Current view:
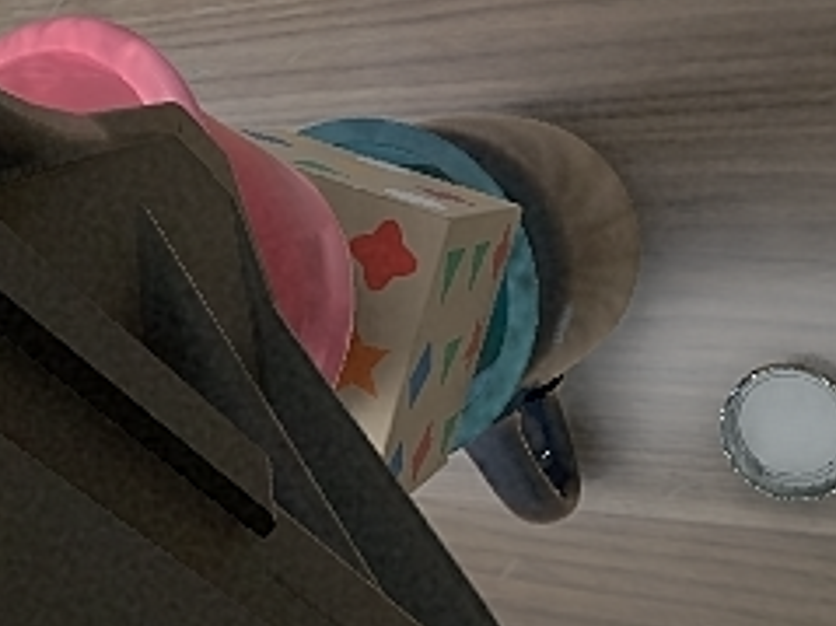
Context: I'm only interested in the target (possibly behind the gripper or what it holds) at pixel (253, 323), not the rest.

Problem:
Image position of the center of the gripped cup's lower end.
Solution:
(221, 313)
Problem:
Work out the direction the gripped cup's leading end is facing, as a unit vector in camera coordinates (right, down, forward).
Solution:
[0.61, 0.27, 0.74]
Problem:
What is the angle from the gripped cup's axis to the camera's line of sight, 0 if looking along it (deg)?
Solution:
40.7
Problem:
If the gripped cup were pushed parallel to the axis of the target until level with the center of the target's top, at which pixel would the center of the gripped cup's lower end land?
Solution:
(258, 303)
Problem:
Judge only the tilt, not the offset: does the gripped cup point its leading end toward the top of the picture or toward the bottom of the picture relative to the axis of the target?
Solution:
down
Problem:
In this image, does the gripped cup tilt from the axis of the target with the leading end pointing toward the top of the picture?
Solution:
no
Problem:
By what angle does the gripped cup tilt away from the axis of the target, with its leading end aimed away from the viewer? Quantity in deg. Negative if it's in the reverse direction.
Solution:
-10.6
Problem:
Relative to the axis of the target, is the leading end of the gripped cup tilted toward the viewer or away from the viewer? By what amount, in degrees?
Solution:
10.6° toward
